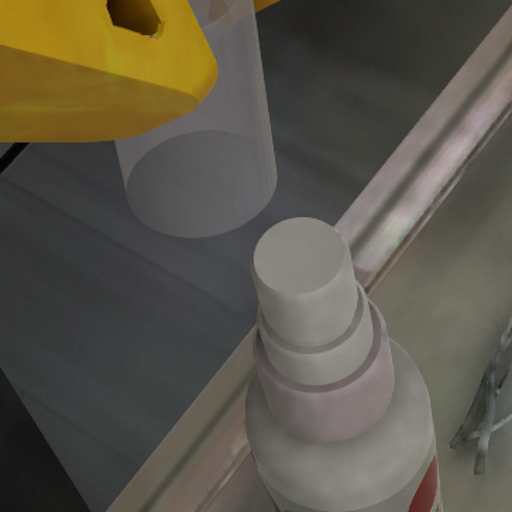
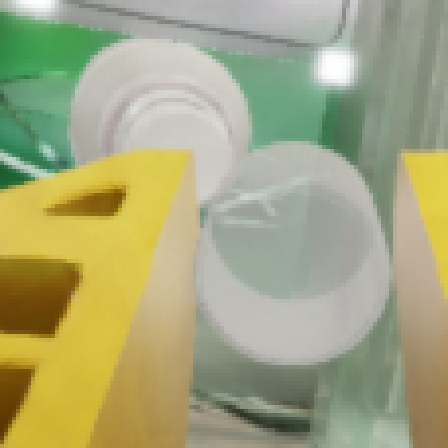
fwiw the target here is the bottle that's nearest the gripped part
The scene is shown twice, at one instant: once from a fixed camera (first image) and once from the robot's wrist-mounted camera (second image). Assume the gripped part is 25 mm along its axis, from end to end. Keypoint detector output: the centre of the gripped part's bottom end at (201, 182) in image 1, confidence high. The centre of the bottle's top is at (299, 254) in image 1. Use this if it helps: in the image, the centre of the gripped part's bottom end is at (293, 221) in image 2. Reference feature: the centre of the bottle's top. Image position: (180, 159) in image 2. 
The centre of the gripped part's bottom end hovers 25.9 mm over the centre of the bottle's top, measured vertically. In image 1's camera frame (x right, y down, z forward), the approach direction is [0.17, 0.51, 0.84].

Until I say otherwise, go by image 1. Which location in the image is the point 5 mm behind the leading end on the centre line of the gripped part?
(195, 148)

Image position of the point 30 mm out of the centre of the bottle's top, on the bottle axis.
(266, 101)

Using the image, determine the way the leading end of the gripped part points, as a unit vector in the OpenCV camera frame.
[0.12, 0.64, 0.76]

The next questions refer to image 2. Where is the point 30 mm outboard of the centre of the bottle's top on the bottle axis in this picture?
(199, 190)

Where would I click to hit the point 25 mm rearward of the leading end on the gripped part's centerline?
(291, 277)

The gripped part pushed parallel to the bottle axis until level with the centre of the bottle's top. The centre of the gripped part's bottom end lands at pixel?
(260, 190)

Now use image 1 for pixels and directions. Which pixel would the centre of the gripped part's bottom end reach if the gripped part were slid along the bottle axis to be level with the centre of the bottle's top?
(238, 306)

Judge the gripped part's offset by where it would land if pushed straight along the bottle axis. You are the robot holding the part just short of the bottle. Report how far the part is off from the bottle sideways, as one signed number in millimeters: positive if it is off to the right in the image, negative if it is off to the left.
-8.9 mm

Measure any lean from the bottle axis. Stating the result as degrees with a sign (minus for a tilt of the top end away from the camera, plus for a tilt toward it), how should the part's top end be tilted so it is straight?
+8°

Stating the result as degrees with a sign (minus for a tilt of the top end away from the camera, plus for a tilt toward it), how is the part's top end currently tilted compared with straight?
-8°

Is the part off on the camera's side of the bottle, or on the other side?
the camera's side

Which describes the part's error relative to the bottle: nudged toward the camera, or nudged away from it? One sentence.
It's nudged toward the camera.

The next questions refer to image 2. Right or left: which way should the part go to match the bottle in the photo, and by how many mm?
Left, 9.6 mm

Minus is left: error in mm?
9.6 mm
